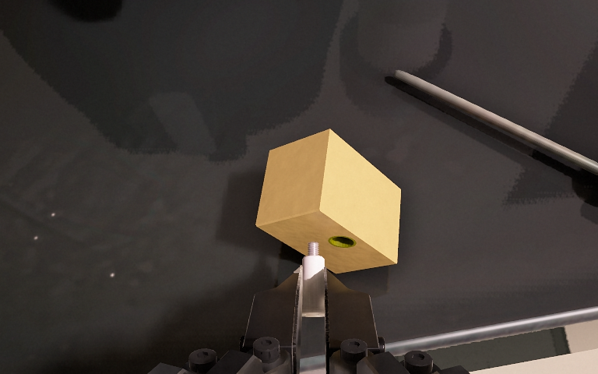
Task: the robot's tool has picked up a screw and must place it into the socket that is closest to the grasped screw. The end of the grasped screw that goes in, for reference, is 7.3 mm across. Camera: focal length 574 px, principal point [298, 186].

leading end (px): [313, 242]
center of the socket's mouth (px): [342, 241]
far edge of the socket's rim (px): [341, 246]
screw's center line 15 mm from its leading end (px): [313, 288]
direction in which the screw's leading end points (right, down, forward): [0.01, -0.95, 0.32]
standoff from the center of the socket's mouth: 4.0 mm
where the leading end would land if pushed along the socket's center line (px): [314, 231]
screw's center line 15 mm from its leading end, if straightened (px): [307, 285]
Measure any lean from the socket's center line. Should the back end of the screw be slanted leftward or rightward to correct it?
It should be slanted leftward.
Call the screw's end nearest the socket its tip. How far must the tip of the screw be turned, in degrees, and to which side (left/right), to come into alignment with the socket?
7.0 degrees, right
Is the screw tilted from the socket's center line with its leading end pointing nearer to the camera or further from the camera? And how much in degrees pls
nearer, 10.5 deg
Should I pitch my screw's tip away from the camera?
Yes.
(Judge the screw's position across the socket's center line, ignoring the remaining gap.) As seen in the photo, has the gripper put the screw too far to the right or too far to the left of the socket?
It has put it too far to the left.
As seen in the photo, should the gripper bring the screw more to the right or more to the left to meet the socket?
It should bring it more to the right.
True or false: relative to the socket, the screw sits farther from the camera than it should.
False
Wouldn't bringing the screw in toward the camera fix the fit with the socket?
No
